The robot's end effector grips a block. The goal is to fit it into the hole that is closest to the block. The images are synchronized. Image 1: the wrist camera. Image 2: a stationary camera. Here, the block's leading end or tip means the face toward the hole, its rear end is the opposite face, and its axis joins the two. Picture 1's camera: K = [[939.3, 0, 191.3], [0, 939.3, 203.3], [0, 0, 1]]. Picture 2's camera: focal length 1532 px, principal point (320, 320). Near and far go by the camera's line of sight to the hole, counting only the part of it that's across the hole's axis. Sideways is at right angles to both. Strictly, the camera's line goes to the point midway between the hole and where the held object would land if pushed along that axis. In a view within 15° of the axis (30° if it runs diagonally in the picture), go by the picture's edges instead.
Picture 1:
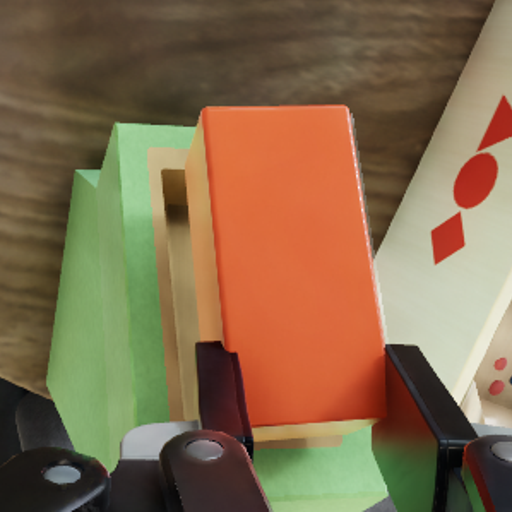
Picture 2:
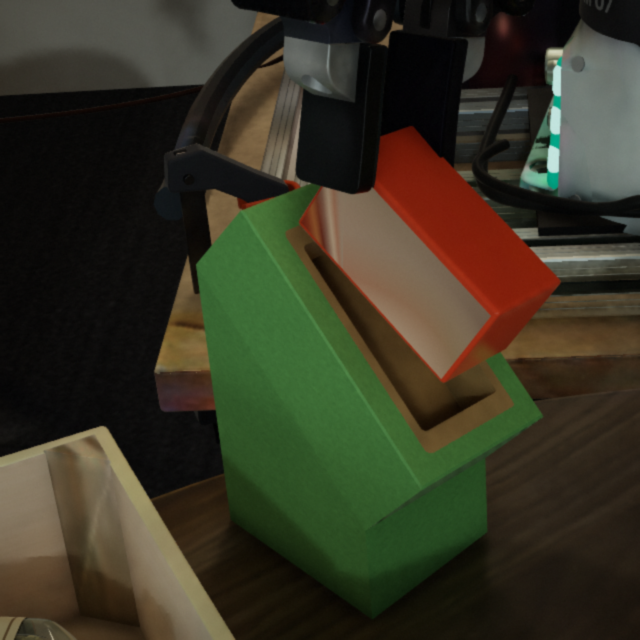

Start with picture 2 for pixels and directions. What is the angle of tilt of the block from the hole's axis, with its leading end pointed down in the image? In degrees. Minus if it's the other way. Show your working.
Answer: Leading end at (401, 286)
20 mm back along its center line: (435, 237)
If it were straight, that would be at (439, 250)
The difference has a component of 12.3 px up in the image
At about 3.84 px/mm, that's 12.3 / 3.84 = 3.2 mm
Its rear end leans asin(3.2 / 20) = 9° that way, so its leading end points down in the image
So: +9
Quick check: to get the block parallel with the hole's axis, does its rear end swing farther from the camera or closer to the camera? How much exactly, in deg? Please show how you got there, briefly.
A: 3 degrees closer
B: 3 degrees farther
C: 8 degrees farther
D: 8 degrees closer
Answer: Leading end at (401, 286)
20 mm back along its center line: (435, 237)
If it were straight, that would be at (439, 250)
The difference has a component of 7.2 px farther from the camera
At about 2.71 px/mm, that's 7.2 / 2.71 = 2.7 mm
Its rear end leans asin(2.7 / 20) = 8° that way, so its leading end points closer to the camera
So: D
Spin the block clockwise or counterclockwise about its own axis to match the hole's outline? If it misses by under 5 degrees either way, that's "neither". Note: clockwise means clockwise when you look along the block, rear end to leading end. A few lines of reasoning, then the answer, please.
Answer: Across its leading end, its midline runs from (330, 209) to (474, 367)
Matched to the hole, that would run from (332, 208) to (472, 368)
So it's rolled about 2° counterclockwise
So: neither
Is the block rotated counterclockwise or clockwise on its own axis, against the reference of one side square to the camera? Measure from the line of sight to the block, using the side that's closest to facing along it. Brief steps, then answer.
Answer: Across its leading end, its midline runs from (330, 209) to (474, 367)
Square to the camera, that would run from (311, 223) to (492, 350)
So it's rolled about 20° clockwise
So: Clockwise
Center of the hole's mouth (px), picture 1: (238, 287)
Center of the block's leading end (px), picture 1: (264, 294)
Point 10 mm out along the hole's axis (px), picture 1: (251, 267)
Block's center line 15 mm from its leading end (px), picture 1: (281, 275)
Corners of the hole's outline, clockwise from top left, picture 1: (160, 168), (284, 173), (326, 419), (184, 422)
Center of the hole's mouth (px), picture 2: (400, 319)
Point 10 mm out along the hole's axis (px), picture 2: (419, 302)
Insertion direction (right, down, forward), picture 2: [-0.46, 0.45, 0.77]
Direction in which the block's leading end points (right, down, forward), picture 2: [-0.42, 0.63, 0.66]
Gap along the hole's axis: 9.8 mm
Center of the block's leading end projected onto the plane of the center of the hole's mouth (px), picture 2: (383, 303)
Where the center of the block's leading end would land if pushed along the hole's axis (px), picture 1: (250, 312)
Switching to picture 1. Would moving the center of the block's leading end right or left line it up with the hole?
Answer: Left
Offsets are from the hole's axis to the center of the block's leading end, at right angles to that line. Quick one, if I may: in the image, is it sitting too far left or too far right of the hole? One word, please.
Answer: right
